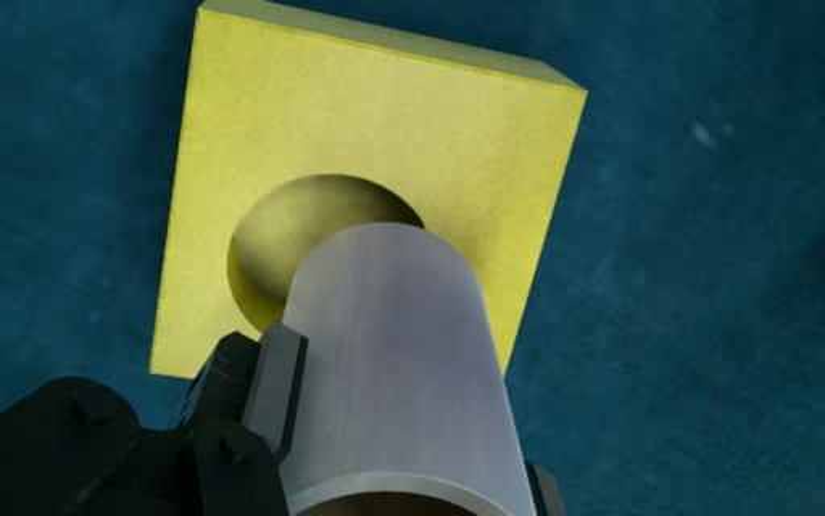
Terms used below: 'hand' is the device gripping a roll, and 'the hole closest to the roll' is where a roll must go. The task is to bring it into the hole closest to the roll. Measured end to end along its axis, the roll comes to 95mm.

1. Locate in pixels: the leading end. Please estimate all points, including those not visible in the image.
[386, 309]

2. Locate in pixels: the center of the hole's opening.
[332, 269]

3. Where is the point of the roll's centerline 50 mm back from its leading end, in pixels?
[387, 425]

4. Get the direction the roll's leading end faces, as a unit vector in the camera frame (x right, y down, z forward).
[-0.03, -0.39, 0.92]

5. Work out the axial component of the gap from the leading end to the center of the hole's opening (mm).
11.1 mm

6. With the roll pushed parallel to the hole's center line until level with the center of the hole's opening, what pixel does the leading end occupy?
[382, 290]

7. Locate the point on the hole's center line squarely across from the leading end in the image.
[334, 287]

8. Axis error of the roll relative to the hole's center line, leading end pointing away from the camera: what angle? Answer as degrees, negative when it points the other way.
0

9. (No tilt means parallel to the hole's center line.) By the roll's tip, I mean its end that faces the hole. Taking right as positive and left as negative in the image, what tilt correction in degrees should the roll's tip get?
-5°

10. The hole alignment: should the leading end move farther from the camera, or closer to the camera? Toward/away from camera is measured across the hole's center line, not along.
Closer

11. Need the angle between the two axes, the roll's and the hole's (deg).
5°
